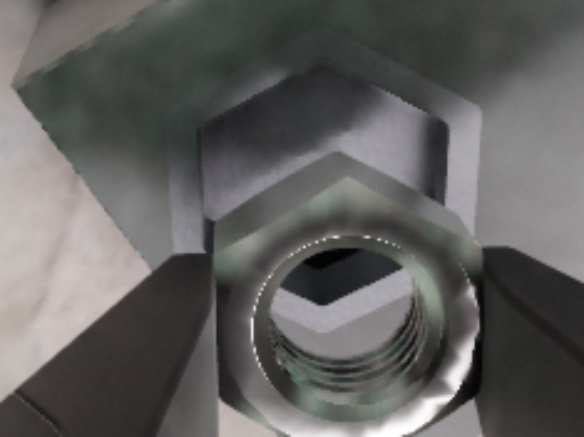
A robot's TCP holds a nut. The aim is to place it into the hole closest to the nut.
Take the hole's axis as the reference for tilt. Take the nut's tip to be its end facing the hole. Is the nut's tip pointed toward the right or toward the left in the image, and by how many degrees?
Toward the left, 3°
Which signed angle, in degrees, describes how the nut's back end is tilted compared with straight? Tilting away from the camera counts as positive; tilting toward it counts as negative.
-15°
